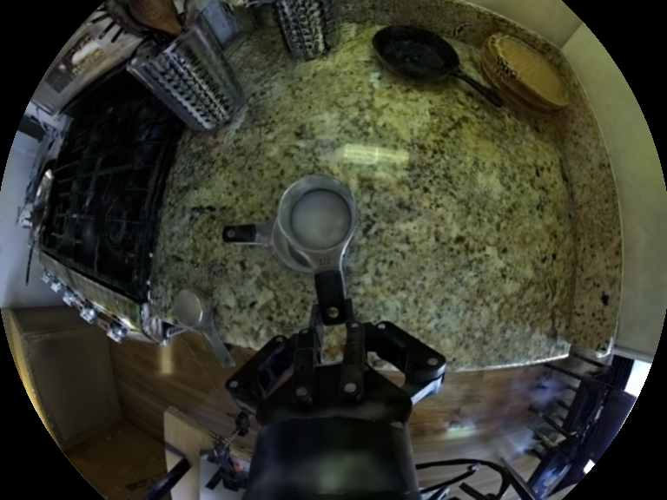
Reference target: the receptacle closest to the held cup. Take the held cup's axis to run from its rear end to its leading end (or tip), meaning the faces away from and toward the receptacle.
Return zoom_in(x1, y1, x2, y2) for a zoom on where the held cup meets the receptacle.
zoom_in(230, 140, 420, 330)
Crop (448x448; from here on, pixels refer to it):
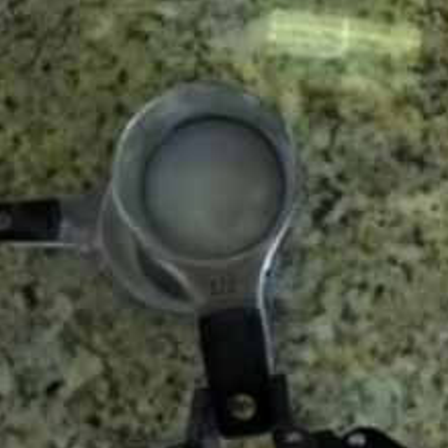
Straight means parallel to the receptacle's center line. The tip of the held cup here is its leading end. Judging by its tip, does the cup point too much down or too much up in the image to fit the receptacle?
up
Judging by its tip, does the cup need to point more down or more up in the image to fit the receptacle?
down
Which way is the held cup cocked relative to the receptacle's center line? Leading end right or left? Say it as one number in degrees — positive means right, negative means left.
-2
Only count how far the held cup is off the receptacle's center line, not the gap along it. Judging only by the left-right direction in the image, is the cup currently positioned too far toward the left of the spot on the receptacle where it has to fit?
No
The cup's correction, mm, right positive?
-11.6 mm
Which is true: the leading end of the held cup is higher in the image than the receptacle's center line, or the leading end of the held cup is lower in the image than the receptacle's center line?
Higher
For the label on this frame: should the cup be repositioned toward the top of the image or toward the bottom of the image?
Bottom
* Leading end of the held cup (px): [212, 186]
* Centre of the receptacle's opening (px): [189, 219]
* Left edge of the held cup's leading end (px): [140, 187]
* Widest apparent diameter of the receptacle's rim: 185 px
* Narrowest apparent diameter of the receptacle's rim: 179 px
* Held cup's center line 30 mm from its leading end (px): [205, 174]
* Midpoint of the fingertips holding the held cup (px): [244, 402]
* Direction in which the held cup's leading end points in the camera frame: [0.04, 0.02, 1.00]
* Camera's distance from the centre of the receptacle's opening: 24.7 cm
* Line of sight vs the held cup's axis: 10°
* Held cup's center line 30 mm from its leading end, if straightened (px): [203, 169]
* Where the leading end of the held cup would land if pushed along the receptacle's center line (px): [215, 191]
